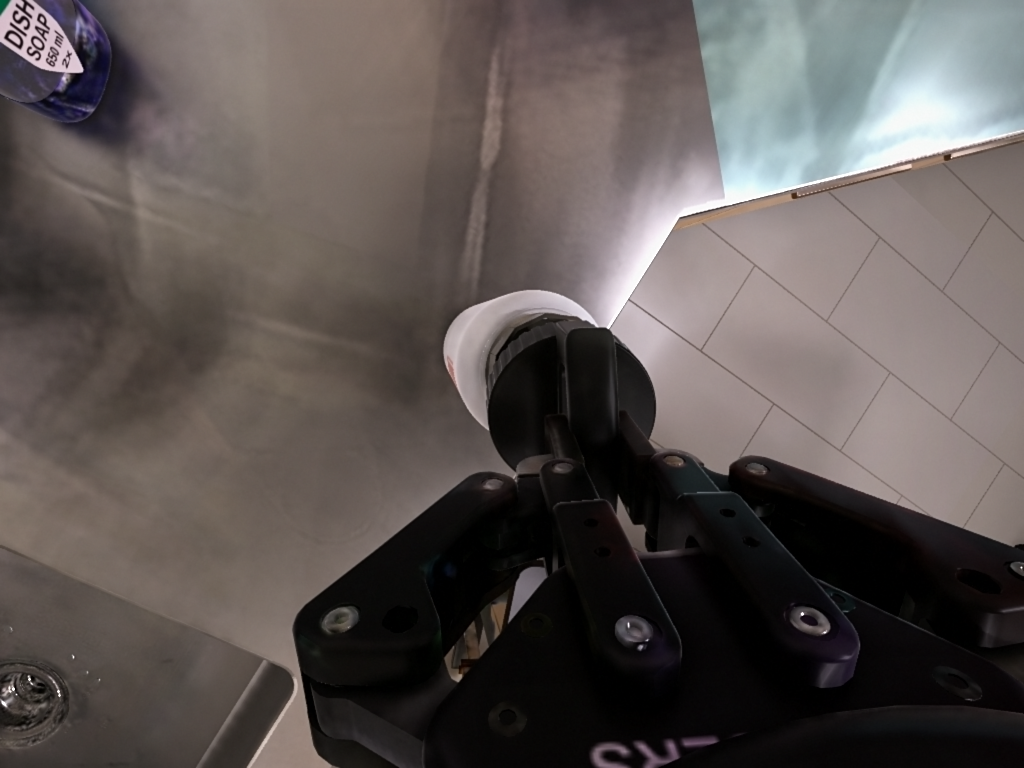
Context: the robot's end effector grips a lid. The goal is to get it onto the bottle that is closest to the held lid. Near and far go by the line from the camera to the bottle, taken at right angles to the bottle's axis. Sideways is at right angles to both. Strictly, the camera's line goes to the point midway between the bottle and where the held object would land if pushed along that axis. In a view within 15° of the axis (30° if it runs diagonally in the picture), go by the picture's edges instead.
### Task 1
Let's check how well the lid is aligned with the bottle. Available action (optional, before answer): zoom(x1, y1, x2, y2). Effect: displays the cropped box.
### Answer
zoom(430, 250, 700, 520)
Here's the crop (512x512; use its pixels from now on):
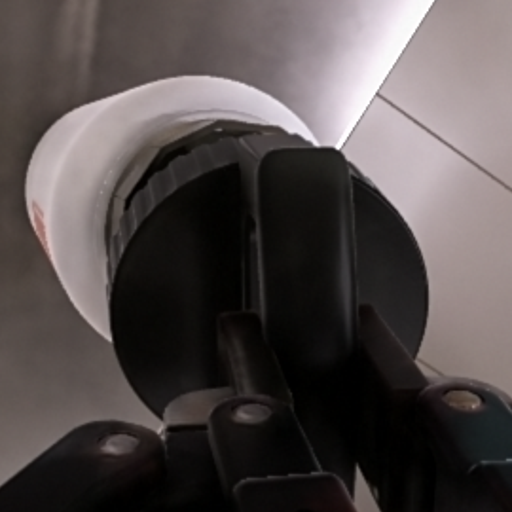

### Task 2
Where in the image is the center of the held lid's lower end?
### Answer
(254,280)

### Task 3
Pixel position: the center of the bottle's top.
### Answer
(237,241)

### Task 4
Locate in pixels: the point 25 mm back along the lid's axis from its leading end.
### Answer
(273,321)

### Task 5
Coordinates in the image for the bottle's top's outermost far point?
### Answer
(339,289)

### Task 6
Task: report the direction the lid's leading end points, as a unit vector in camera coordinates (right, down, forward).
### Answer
[-0.05, -0.32, 0.95]

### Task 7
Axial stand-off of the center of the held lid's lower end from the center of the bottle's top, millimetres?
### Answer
25.7 mm

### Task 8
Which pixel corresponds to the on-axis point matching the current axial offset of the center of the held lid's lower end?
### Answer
(266,253)

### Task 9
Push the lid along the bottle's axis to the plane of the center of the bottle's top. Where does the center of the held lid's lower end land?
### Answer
(226,265)

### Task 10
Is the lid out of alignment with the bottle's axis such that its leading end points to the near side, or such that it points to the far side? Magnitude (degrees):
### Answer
far side, 1°

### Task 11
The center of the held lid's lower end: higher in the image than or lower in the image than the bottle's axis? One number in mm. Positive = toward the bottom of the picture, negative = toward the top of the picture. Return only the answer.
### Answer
6.7

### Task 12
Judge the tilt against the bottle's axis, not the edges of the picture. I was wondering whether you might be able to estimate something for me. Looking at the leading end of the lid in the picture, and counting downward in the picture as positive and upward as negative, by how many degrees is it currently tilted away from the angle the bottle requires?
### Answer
-13°

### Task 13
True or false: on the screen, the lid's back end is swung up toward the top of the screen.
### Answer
False
